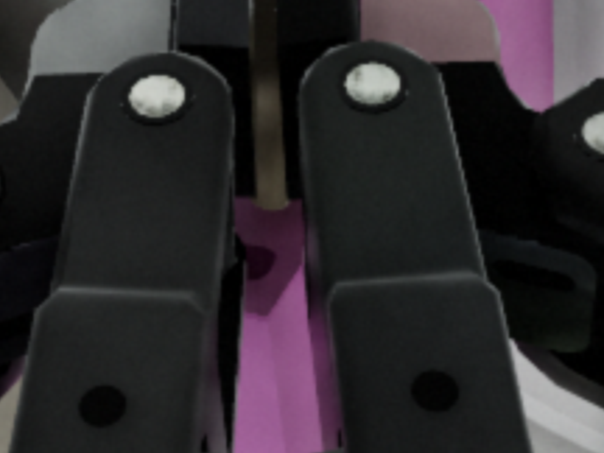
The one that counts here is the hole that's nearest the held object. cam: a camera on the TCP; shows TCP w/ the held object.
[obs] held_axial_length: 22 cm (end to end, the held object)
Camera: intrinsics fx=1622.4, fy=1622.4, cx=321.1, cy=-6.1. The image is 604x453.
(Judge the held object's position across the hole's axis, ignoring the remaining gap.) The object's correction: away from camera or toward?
Toward the camera.

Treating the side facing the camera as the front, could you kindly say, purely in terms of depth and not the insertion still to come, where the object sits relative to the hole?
Behind it

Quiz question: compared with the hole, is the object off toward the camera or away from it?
Away from it

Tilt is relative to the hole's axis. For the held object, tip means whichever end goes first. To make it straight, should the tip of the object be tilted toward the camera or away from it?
The tip should be tilted 13° toward the camera.

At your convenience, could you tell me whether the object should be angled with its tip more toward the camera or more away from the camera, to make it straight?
Toward

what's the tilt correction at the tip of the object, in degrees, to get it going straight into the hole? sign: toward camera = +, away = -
+13°

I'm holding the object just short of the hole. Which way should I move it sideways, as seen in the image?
Left.

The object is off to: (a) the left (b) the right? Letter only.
b

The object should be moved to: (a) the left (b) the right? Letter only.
a

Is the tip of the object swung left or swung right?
It's swung left.
